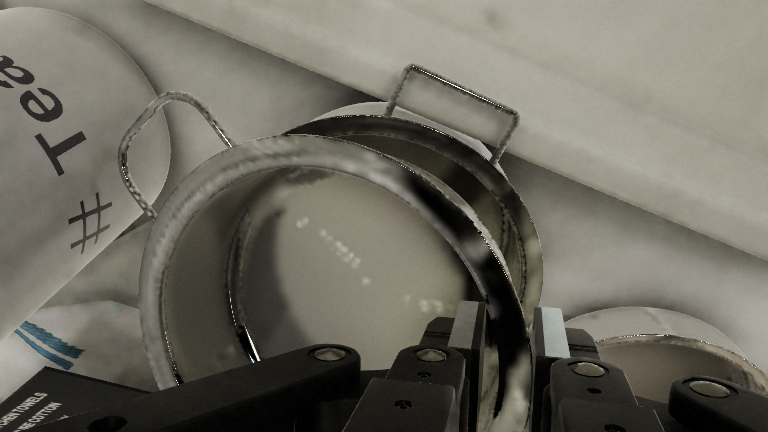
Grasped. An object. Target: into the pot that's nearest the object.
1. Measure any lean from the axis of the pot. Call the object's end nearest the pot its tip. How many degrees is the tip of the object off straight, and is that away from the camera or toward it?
8°, away from the camera

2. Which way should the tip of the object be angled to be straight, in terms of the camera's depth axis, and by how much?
Toward the camera, 8°

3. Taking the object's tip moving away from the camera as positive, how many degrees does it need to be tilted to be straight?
-8°

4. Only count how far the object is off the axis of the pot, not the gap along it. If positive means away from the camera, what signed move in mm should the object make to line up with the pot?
+1 mm

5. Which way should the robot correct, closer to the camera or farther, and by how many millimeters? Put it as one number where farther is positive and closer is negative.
+1 mm

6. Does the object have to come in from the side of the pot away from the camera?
No

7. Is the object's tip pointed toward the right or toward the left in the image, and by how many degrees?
Toward the right, 15°

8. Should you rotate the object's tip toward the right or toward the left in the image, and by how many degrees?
Toward the left, 15°

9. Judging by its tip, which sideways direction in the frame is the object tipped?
Right
